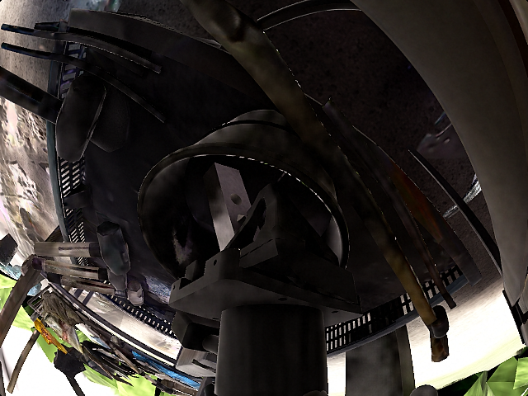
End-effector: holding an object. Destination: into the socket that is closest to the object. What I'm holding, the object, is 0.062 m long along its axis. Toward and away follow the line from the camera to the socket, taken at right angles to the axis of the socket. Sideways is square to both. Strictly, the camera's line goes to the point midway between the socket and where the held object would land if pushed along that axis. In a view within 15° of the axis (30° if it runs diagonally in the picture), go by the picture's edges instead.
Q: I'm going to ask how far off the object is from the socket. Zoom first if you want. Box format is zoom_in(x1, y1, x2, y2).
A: zoom_in(190, 170, 290, 270)
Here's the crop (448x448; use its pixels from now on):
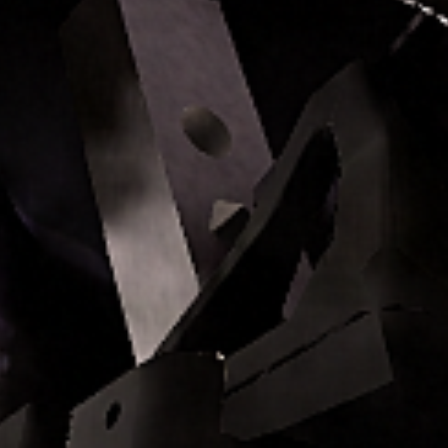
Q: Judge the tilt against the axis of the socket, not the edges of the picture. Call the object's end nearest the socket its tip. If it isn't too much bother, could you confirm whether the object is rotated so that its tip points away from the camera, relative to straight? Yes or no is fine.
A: No
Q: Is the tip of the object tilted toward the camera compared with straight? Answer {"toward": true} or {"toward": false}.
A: {"toward": true}
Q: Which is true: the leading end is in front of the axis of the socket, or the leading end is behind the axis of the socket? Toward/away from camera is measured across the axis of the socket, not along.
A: Behind
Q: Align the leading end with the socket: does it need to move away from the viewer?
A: No
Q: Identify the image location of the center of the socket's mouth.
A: (238,231)
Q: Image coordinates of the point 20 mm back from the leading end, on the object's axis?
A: (339,134)
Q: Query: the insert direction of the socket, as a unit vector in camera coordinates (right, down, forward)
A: [-0.65, 0.57, 0.51]
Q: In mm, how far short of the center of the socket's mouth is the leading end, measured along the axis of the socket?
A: 5 mm
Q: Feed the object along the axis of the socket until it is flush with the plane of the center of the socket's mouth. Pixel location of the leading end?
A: (259,224)
